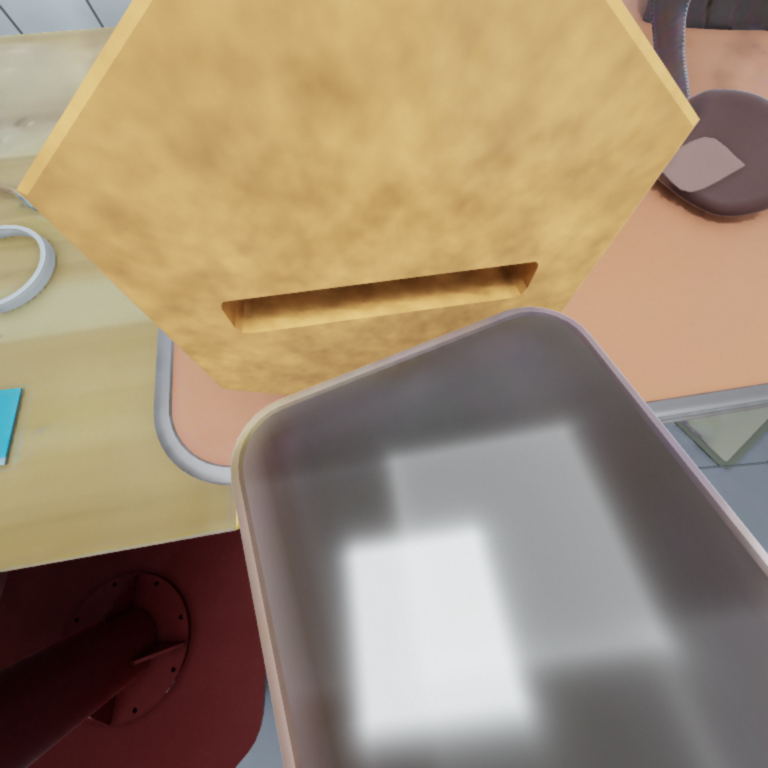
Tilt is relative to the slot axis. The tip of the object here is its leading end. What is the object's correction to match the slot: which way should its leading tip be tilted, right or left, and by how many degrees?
Right, 11.9 degrees
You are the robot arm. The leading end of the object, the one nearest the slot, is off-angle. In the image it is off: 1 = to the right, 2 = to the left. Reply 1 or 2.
2
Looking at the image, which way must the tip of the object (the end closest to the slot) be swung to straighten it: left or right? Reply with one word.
right
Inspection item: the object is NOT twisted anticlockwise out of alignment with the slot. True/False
False
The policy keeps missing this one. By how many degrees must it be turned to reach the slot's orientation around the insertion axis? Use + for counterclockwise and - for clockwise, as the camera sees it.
-4.7°
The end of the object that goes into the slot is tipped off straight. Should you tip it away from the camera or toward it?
away
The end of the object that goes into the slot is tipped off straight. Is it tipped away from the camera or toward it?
toward
